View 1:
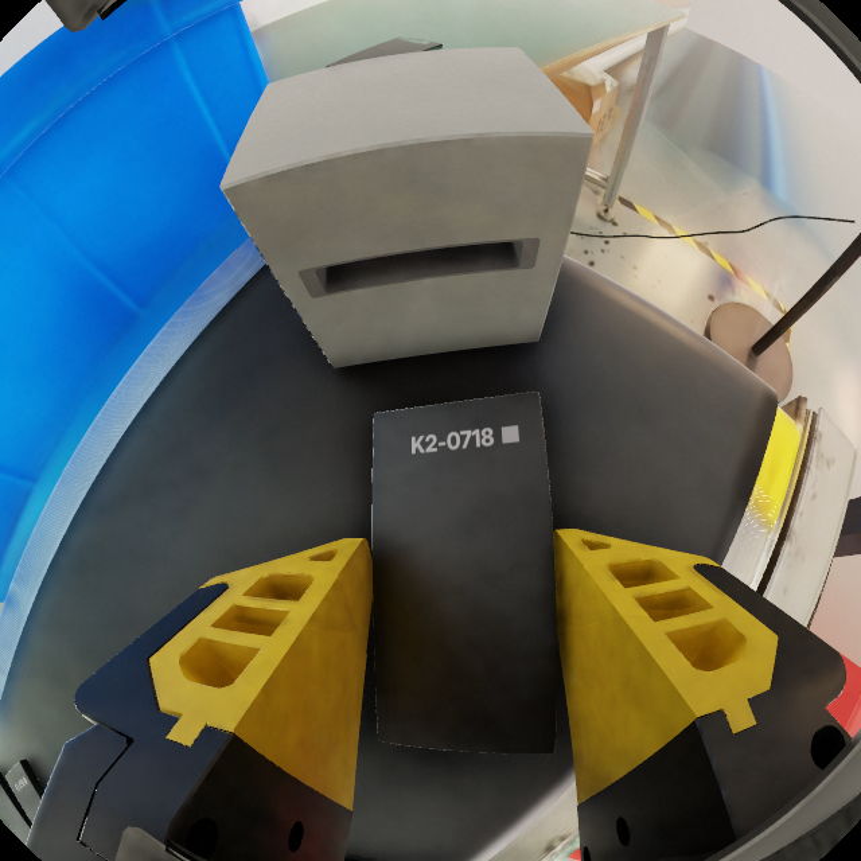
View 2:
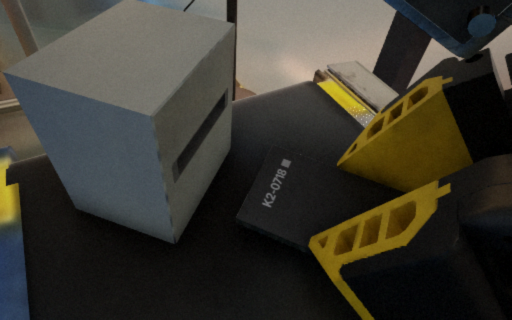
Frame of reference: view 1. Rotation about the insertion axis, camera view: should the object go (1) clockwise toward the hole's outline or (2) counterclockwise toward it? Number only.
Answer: 1

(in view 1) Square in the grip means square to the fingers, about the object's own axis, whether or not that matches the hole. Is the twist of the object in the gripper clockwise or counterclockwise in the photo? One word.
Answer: counterclockwise

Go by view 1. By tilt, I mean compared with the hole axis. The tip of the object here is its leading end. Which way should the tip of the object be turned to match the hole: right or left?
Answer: Left

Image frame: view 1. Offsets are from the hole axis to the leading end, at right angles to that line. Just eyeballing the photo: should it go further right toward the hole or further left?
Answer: It should go further left.

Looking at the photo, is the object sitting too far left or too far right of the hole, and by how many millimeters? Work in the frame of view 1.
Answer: Too far right, 3.7 mm

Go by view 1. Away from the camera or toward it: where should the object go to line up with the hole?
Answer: Toward it
